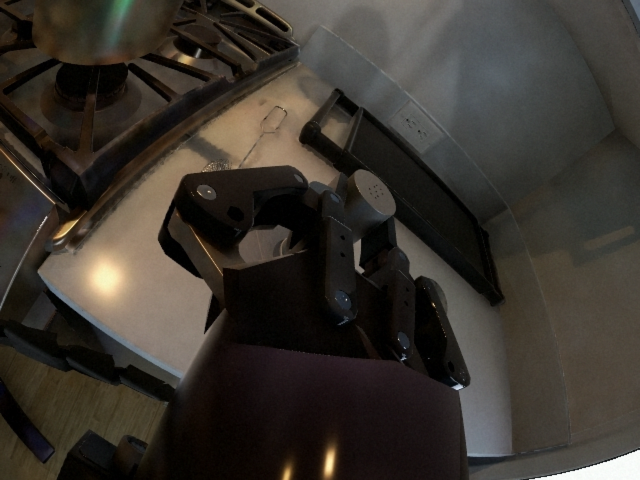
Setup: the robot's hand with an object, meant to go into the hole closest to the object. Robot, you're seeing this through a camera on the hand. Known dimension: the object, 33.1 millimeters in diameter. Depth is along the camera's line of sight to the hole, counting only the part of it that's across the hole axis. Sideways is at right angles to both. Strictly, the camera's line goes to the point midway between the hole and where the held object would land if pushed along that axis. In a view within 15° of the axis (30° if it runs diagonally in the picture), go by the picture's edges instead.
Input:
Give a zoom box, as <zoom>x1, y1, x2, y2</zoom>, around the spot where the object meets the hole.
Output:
<zoom>230, 170, 420, 360</zoom>
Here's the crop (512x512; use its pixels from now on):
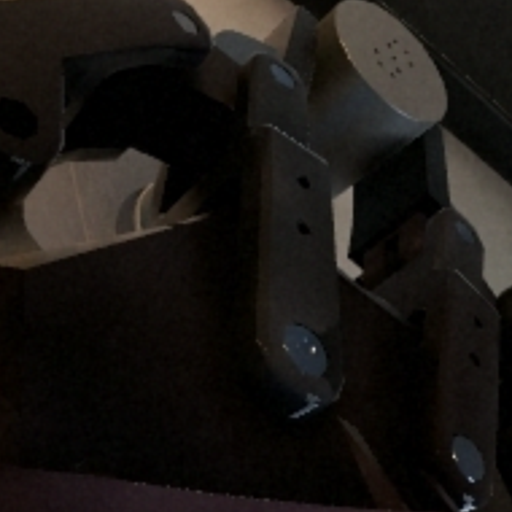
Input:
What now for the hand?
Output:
Move the object 3 mm towards the camera. Then guide it straight in.
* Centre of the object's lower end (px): (186, 234)
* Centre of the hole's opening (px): (174, 243)
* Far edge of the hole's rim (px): (209, 213)
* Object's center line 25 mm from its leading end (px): (240, 188)
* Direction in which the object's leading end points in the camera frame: [-0.58, 0.49, 0.65]
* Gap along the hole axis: 3 mm
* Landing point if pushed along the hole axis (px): (181, 238)
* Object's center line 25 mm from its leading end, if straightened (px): (239, 189)
